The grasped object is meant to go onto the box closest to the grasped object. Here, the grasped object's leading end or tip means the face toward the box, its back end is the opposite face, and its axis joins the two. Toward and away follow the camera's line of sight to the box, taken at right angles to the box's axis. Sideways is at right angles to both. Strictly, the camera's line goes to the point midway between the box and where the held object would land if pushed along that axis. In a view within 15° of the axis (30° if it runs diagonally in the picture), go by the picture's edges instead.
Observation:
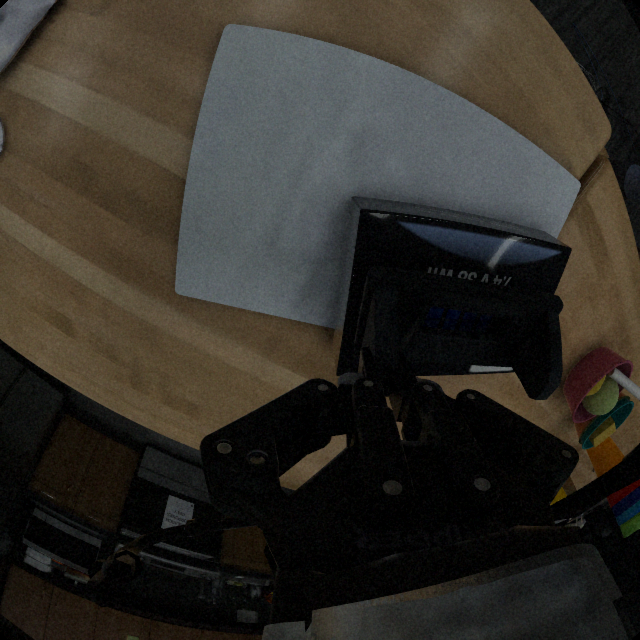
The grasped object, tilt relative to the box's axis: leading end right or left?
right

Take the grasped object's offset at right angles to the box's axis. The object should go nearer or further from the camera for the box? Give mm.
Further, 14.4 mm.

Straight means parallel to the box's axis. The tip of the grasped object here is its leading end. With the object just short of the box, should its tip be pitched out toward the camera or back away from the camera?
Back away from the camera

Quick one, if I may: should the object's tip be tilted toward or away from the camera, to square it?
Away

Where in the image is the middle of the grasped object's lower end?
(461, 319)

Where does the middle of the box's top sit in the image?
(464, 312)

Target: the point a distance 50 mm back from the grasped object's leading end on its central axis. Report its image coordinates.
(480, 384)

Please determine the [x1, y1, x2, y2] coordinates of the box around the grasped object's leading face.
[351, 262, 563, 359]

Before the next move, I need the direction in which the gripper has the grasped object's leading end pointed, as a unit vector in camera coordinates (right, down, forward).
[0.08, -0.71, 0.70]

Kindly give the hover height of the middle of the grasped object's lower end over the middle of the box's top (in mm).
18.9 mm

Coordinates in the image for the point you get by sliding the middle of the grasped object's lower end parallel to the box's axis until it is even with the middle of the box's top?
(451, 304)

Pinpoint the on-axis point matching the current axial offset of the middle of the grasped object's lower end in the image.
(475, 328)
